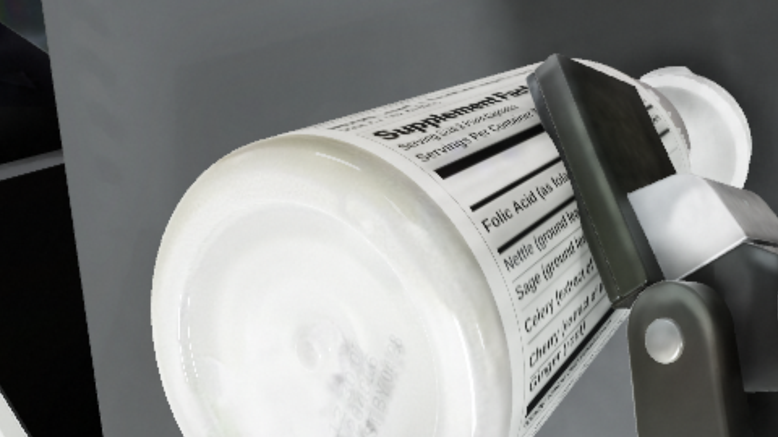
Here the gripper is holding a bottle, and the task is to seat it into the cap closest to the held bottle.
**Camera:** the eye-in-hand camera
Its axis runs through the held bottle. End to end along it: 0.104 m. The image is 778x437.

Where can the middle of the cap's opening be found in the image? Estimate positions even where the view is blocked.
[670, 151]
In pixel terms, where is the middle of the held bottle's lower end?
[618, 149]
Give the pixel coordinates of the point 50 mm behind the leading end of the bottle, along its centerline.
[521, 214]
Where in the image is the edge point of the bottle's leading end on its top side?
[619, 75]
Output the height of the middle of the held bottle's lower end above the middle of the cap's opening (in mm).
25.7 mm
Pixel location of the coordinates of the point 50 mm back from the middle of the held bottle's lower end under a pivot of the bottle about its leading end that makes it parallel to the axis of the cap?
[524, 222]
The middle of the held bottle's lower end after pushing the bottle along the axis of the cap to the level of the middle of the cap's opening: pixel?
[650, 125]
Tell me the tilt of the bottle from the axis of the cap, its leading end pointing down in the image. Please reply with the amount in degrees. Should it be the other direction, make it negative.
1.6
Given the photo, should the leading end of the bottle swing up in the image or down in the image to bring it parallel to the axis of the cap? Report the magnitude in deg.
Up, 1.6 degrees
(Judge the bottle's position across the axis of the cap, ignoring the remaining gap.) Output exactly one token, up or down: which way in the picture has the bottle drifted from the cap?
up
